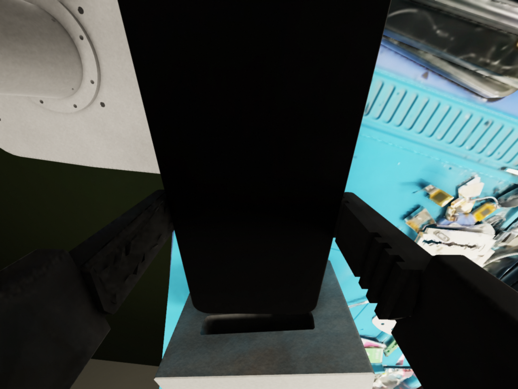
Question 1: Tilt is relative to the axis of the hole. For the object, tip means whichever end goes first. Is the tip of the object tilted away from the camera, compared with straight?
Yes
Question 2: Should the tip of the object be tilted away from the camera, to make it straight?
No
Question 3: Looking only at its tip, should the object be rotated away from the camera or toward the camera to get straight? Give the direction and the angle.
Toward the camera, 4°
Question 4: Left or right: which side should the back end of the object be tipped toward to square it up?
Left
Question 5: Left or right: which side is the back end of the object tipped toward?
Right
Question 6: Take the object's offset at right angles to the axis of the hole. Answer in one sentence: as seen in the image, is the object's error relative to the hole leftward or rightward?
Its error is rightward.
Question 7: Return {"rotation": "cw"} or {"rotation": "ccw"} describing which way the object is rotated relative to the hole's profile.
{"rotation": "ccw"}
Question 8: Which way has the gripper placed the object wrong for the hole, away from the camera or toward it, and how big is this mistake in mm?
Toward the camera, 4.3 mm.
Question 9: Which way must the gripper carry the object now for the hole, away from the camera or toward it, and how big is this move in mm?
Away from the camera, 4.3 mm.
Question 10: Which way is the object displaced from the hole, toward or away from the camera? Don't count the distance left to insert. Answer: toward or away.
toward
